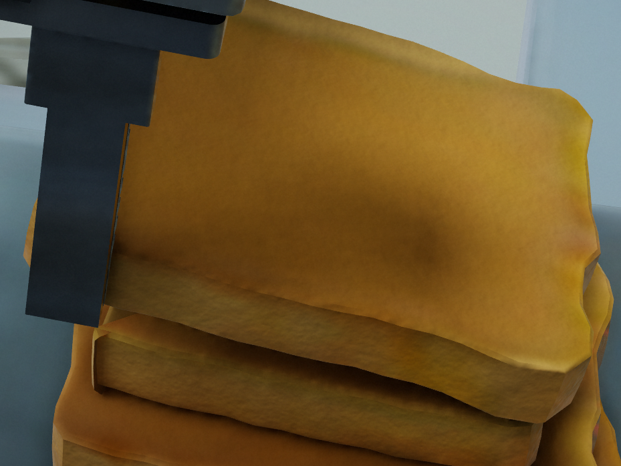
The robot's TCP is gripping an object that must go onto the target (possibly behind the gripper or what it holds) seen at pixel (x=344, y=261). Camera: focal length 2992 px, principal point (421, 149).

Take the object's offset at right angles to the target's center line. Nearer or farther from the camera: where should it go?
farther

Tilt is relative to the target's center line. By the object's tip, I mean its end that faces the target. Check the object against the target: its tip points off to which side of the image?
Left

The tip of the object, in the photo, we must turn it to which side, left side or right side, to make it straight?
right

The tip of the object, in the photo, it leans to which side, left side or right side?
left

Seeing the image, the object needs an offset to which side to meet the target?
The right

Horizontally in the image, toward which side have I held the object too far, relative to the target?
The left.
